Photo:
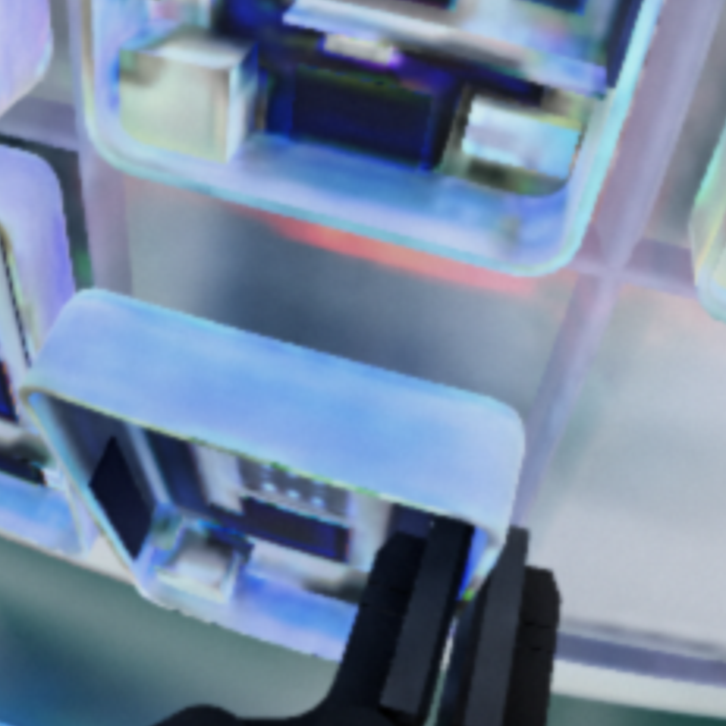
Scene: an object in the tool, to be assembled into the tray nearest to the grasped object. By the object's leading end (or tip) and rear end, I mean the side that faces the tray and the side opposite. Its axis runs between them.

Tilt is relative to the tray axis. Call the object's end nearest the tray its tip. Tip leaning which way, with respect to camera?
Toward the camera.
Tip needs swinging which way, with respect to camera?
Away from the camera.
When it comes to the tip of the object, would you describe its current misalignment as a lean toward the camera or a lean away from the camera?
Toward
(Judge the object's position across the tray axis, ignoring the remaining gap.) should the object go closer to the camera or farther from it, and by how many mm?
farther from the camera, 3.8 mm
